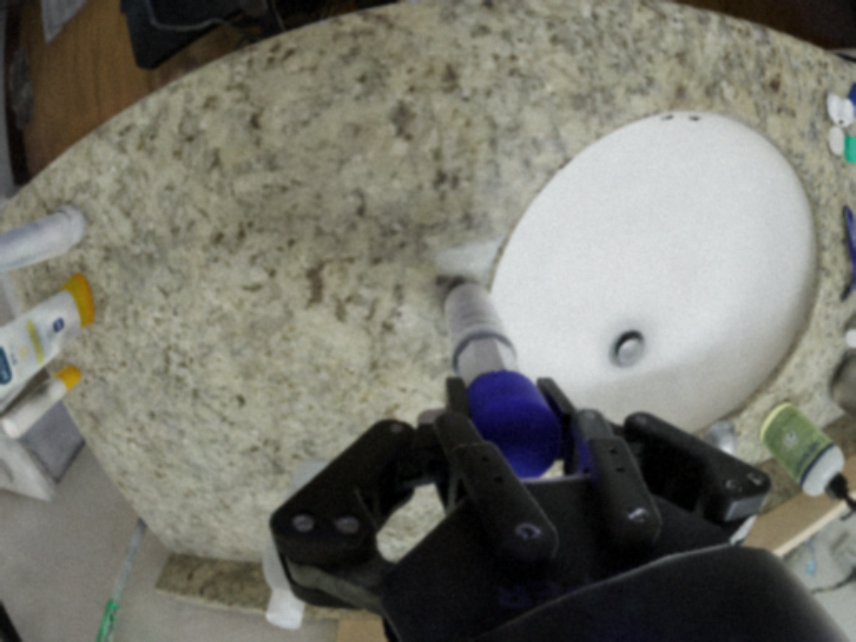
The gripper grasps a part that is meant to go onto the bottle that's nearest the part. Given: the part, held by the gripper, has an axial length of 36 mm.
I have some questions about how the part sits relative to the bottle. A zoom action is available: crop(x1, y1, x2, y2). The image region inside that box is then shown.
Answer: crop(410, 280, 610, 480)
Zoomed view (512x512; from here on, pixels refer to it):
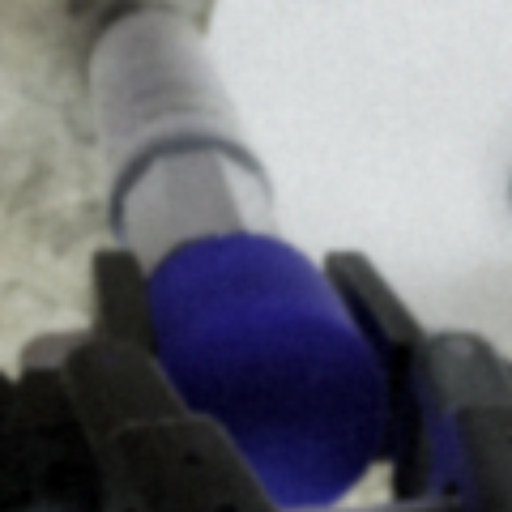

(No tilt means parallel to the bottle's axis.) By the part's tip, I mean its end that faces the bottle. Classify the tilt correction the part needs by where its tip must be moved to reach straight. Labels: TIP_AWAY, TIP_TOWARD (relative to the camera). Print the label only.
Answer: TIP_TOWARD

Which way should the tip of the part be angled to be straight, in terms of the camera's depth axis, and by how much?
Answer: Toward the camera, 11°

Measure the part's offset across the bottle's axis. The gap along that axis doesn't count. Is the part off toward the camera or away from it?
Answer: toward
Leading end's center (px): (234, 332)
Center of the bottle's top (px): (217, 302)
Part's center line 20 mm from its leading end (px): (256, 389)
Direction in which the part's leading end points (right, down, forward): [0.01, -0.22, 0.98]
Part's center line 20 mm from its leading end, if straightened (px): (256, 409)
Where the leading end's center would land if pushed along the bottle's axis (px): (221, 291)
